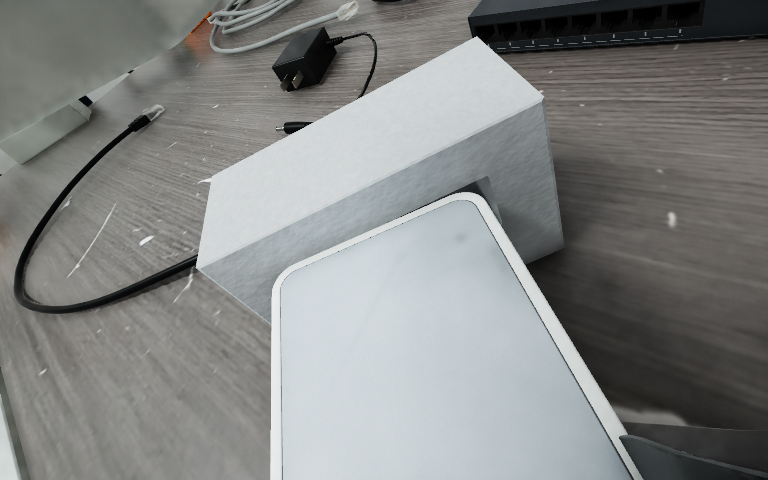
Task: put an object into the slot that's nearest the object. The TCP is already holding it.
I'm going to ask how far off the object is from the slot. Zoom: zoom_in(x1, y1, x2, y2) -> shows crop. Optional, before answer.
zoom_in(100, 40, 540, 480)
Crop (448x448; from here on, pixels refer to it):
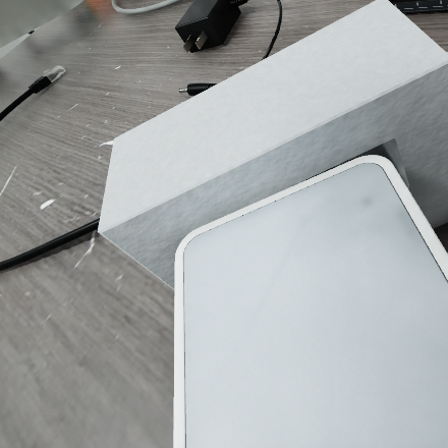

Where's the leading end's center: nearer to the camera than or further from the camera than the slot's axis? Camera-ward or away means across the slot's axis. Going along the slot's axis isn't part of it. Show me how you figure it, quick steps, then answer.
Leading end at (287, 214), slot at (299, 212)
Gap along the axis ≈ 0.8 mm
Pushed straight in, it lands at (287, 212)
Its miss has a component of 3.7 px nearer to the camera
Scale that way ≈ 2.13 px/mm
Offset = 3.7 / 2.13 = 1.7 mm
=> Nearer

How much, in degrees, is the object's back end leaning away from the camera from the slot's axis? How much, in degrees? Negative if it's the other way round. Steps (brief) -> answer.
Leading end at (287, 214)
50 mm back along its center line: (328, 365)
If it were straight, that would be at (330, 365)
The difference has a component of 0.7 px nearer to the camera
At about 1.77 px/mm, that's 0.7 / 1.77 = 0.4 mm
Its back end leans asin(0.4 / 50) = 0° that way
=> 0

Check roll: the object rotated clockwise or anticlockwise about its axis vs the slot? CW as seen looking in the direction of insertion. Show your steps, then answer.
Across its leading end, its midline runs from (202, 251) to (378, 175)
Matched to the slot, that would run from (203, 252) to (378, 173)
So it's rolled about 2° clockwise
=> Clockwise

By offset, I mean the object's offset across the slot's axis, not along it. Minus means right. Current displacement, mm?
3.9 mm

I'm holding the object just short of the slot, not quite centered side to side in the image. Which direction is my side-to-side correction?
Rightward.

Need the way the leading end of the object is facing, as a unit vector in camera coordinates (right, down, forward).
[-0.19, -0.68, 0.71]

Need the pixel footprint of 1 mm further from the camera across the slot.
2.1
